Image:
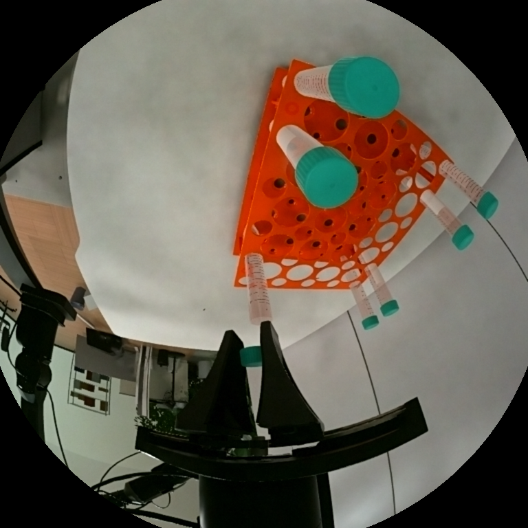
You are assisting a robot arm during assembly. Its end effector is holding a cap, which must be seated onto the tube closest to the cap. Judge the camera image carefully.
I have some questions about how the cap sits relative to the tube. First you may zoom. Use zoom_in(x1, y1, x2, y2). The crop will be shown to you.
zoom_in(180, 300, 280, 400)
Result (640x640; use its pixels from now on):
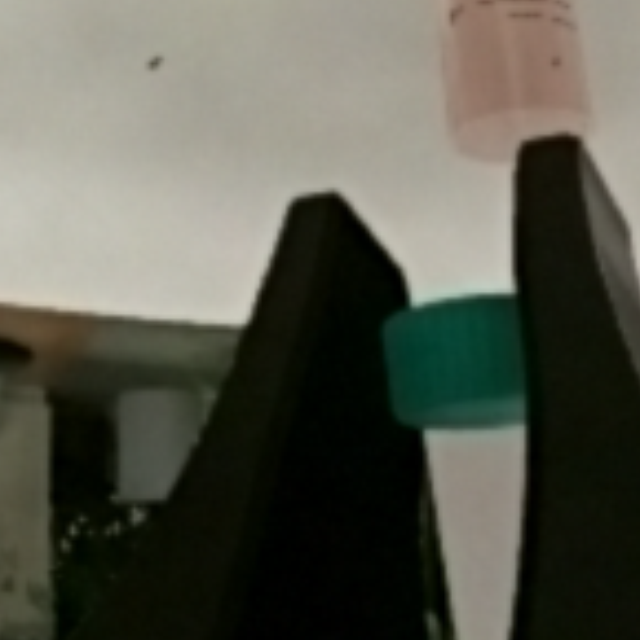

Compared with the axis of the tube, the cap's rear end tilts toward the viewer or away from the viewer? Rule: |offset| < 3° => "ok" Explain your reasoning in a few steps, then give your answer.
If it were straight, the cap would be seen about 76° from end-on
It's seen about 75° from end-on
Its rear end leans 76 - 75 = 1° toward the viewer, so its leading end points away from the viewer
Answer: ok

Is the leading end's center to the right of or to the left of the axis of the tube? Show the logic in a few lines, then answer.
Leading end at [480, 320], tube at [522, 138]
Gap along the axis ≈ 21.4 mm
Pushed straight on, it lands at [462, 142]
Its miss has a component of 59.7 px to the left
Scale that way ≈ 8.76 px/mm
Offset = 59.7 / 8.76 = 6.8 mm
Answer: left

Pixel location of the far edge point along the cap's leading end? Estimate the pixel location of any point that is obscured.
[485, 344]

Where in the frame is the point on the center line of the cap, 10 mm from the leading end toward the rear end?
[490, 408]

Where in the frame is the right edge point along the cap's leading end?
[579, 309]

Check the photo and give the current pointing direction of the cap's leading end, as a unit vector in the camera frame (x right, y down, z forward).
[-0.12, -0.76, 0.64]

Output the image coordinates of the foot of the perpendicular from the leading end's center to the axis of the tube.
[544, 315]
